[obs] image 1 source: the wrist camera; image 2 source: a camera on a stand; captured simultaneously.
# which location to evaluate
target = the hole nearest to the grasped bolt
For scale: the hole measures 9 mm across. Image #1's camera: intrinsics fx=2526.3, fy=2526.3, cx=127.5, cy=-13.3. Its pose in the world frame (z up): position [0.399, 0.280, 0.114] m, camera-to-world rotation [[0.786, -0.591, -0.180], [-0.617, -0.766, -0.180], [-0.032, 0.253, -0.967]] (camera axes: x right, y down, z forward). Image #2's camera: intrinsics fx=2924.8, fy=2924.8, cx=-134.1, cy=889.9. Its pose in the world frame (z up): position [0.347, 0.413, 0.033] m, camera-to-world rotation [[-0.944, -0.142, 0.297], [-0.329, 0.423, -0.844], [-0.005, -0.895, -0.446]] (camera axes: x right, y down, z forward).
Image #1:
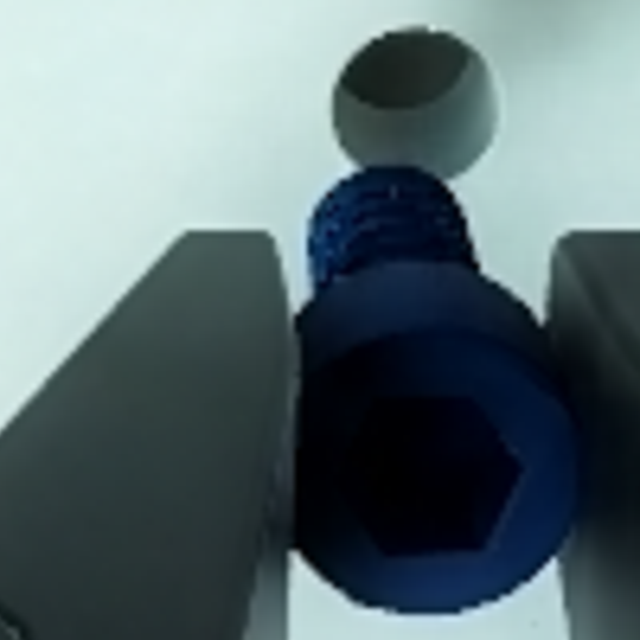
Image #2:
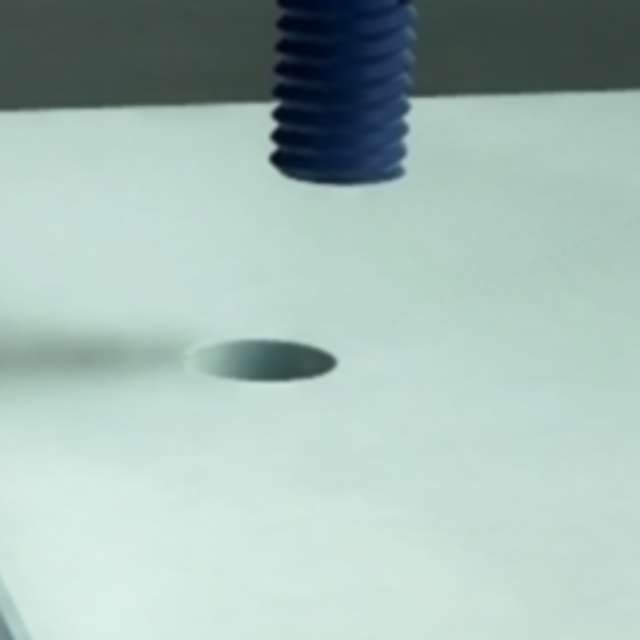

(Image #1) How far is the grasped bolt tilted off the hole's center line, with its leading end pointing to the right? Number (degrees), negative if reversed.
0

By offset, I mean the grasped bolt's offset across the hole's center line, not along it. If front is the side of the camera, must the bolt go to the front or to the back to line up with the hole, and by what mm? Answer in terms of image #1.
To the front, 2.5 mm.

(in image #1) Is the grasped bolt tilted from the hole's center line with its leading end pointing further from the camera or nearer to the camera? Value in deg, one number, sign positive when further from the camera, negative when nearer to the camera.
1

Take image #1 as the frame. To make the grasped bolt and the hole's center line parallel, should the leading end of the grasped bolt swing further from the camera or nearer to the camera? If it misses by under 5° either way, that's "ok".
ok
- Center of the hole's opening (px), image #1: [416, 108]
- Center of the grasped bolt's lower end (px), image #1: [387, 235]
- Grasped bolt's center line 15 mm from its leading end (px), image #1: [406, 348]
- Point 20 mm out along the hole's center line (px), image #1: [449, 236]
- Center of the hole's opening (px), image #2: [260, 358]
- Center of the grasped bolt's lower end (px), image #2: [336, 169]
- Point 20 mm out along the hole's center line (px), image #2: [279, 22]
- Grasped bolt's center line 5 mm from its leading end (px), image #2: [342, 84]
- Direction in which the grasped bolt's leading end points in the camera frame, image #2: [0.01, 0.89, 0.46]
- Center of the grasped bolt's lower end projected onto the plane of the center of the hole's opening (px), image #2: [324, 359]
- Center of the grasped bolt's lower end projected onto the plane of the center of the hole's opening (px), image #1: [372, 162]
